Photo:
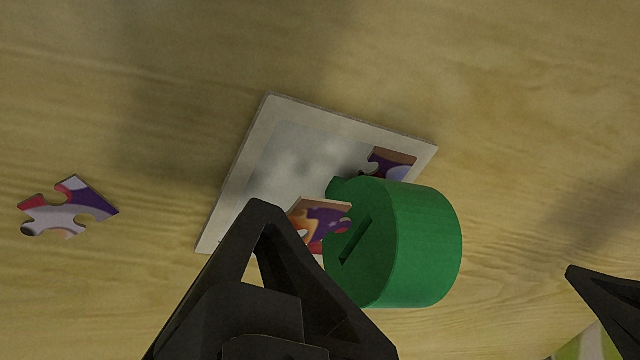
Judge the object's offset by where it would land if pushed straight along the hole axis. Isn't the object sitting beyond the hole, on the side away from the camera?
No
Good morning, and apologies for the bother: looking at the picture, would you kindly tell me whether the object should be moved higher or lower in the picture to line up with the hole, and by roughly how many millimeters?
Lower, by 6.7 mm
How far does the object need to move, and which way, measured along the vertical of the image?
6.7 mm toward the bottom
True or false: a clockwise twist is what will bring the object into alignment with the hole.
False
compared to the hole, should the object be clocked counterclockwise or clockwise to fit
counterclockwise
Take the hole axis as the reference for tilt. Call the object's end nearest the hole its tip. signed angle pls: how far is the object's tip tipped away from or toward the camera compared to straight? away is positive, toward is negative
+11°
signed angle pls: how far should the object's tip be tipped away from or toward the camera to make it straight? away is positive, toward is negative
-11°
